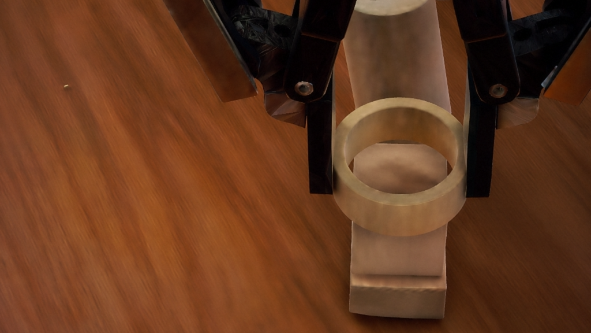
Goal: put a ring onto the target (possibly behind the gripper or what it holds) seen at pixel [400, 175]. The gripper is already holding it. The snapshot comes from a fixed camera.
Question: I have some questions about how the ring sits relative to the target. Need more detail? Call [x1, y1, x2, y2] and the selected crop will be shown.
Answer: [260, 50, 500, 290]
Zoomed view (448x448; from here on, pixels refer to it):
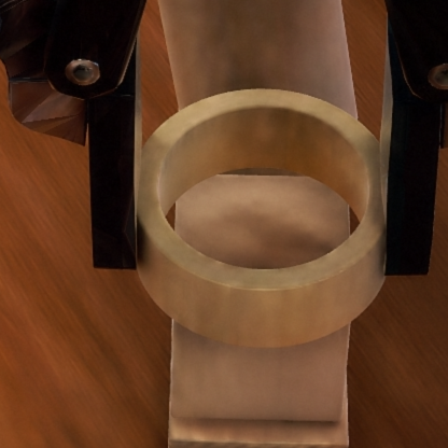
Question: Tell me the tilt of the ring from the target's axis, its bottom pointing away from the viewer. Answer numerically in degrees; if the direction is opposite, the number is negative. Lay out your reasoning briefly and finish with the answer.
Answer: If it were straight, the ring would be seen about 46° from end-on
It's seen about 39° from end-on
Its upper end leans 46 - 39 = 7° toward the viewer, so its bottom points away from the viewer
=> +7
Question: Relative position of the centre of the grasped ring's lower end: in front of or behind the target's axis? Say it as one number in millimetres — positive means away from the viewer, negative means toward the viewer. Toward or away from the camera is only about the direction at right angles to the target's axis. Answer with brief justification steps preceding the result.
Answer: Bottom at (261, 248), target at (263, 233)
Gap along the axis ≈ 5.3 mm
Pushed straight on, it lands at (260, 272)
Its miss has a component of 38.5 px toward the viewer
Scale that way ≈ 4.37 px/mm
Offset = 38.5 / 4.37 = 8.8 mm
=> -8.8
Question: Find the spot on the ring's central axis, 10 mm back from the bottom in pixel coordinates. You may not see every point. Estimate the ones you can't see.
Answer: (262, 207)
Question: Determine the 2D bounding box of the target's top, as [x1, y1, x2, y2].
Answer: [173, 171, 354, 299]
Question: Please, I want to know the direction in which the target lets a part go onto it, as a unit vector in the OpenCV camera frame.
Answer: [0.01, 0.72, 0.69]
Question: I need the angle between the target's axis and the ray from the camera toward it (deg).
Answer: 46
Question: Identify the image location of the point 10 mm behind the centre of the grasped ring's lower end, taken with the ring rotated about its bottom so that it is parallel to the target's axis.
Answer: (263, 201)
